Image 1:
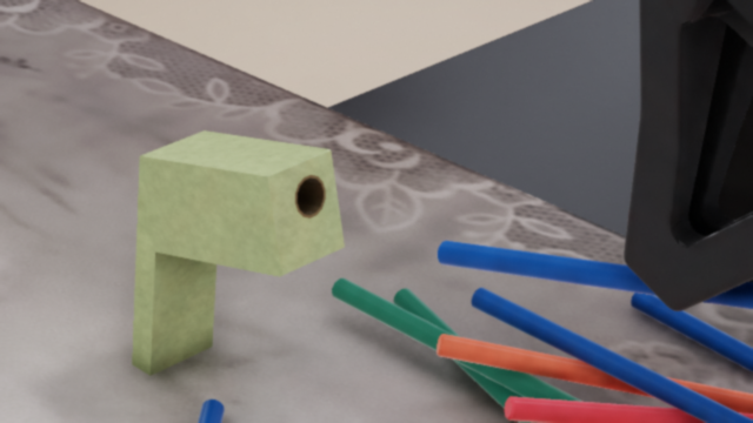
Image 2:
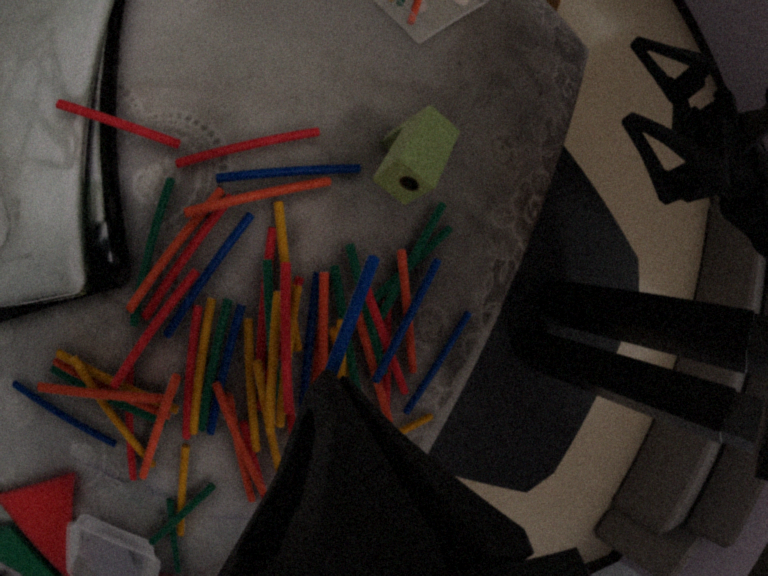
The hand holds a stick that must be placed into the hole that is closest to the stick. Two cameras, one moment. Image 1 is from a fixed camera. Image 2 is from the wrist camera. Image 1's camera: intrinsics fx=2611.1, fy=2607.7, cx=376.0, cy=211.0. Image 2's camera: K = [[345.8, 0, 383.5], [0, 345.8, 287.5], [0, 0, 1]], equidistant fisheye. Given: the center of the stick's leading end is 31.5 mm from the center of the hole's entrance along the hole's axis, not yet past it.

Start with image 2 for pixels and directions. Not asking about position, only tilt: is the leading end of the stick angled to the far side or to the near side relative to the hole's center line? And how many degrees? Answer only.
2 degrees to the near side
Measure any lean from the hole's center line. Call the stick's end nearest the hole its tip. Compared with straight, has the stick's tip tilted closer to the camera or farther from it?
Closer to the camera.
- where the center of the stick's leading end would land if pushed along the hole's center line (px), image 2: (403, 196)
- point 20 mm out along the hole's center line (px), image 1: (382, 208)
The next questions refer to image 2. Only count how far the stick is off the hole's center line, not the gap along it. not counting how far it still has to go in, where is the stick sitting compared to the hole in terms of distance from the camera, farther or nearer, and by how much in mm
farther, 9.5 mm
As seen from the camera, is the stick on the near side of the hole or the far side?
far
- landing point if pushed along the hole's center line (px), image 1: (328, 232)
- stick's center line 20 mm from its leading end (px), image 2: (355, 305)
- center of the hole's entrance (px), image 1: (310, 196)
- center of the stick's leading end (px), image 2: (374, 257)
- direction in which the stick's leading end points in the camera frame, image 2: [0.32, -0.89, 0.31]
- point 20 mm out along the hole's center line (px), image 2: (390, 221)
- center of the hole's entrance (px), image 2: (409, 183)
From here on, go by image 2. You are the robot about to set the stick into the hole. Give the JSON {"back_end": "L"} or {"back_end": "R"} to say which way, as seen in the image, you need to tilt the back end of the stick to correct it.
{"back_end": "L"}
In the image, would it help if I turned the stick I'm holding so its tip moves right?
Yes
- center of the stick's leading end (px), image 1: (443, 252)
